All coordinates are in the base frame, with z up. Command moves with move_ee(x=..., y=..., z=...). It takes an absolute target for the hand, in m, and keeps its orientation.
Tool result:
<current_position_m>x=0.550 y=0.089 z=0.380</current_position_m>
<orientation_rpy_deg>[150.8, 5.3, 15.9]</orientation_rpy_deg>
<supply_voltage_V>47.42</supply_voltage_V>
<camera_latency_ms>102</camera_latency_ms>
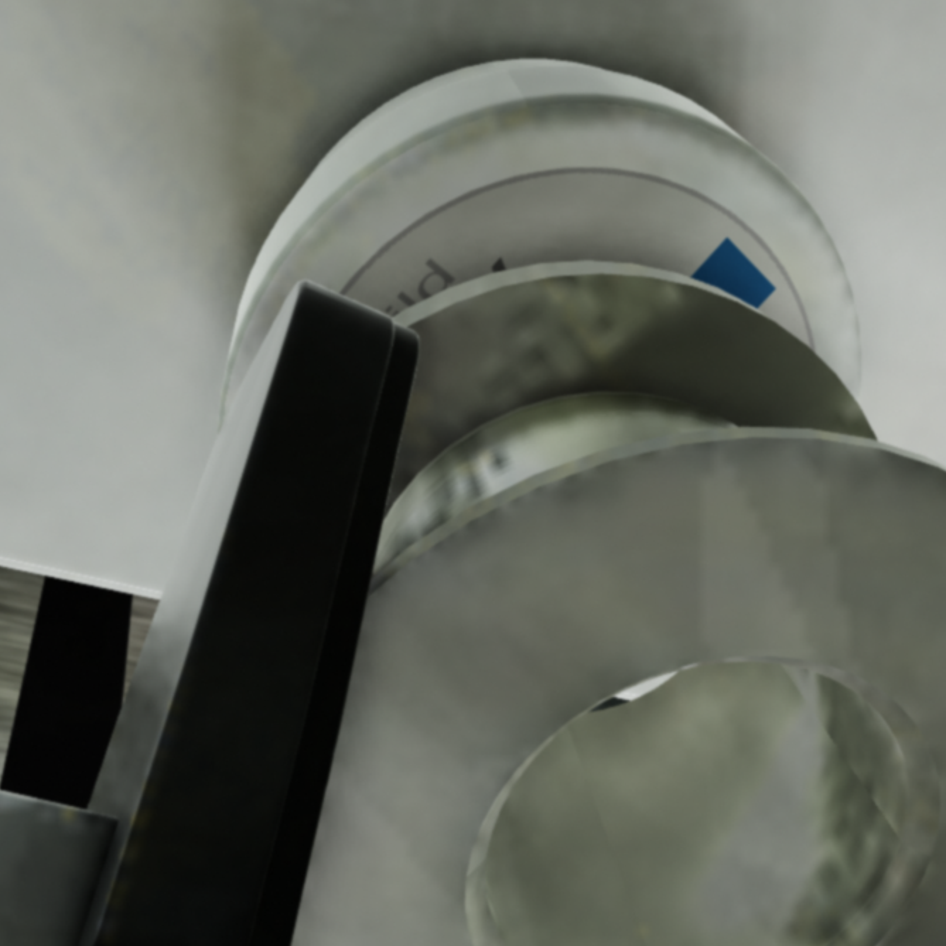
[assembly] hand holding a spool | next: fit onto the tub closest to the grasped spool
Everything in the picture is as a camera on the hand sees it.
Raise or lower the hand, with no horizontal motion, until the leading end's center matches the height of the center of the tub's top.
move_ee(x=0.550, y=0.089, z=0.359)
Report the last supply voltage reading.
47.42 V
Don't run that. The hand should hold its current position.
move_ee(x=0.550, y=0.089, z=0.380)
